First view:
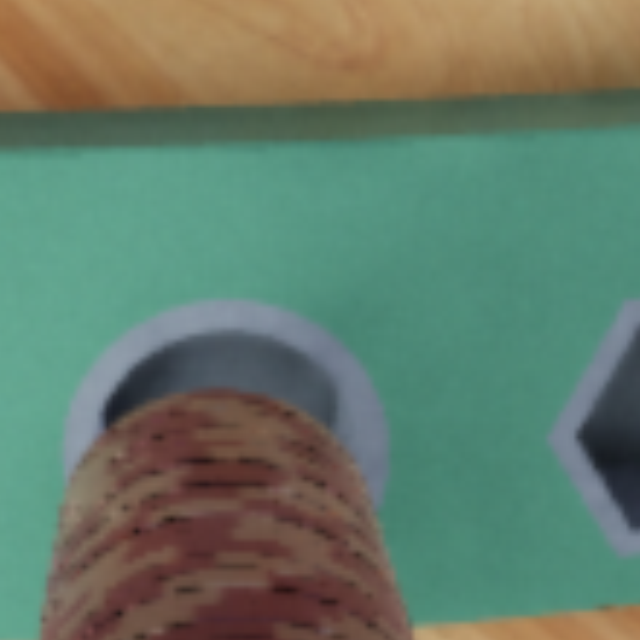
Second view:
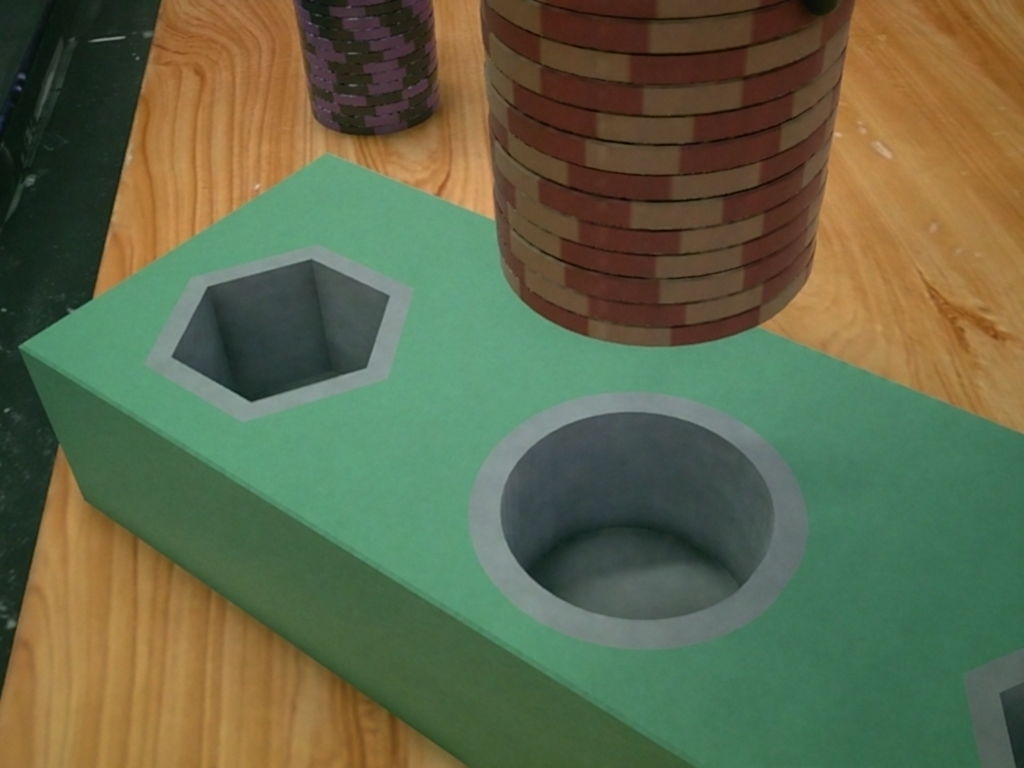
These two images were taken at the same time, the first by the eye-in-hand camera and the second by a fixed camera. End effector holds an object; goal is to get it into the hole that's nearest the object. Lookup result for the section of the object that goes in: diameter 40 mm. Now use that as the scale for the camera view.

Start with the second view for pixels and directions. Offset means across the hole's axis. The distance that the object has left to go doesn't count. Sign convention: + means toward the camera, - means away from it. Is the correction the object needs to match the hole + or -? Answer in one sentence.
The correction is +.
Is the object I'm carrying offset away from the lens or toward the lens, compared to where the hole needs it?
It's offset away from the lens.
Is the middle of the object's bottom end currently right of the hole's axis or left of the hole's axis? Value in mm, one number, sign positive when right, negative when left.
0.2
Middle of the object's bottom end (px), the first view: (216, 536)
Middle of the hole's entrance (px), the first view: (226, 459)
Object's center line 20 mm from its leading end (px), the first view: (221, 609)
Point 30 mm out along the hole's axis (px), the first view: (237, 537)
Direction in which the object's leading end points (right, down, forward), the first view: [-0.06, -0.06, 1.00]
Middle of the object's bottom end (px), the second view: (654, 246)
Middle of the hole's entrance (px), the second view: (636, 506)
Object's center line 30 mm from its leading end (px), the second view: (661, 22)
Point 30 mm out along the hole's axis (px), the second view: (645, 353)
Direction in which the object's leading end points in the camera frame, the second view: [0.06, 0.73, 0.68]
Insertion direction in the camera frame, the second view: [0.03, 0.74, 0.67]
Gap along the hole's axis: 42.5 mm
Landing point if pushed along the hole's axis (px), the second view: (639, 474)
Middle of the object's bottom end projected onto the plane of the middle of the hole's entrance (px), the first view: (205, 424)
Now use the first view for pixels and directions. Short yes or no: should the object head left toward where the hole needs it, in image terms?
No
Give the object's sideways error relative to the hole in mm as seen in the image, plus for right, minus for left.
-2.6 mm
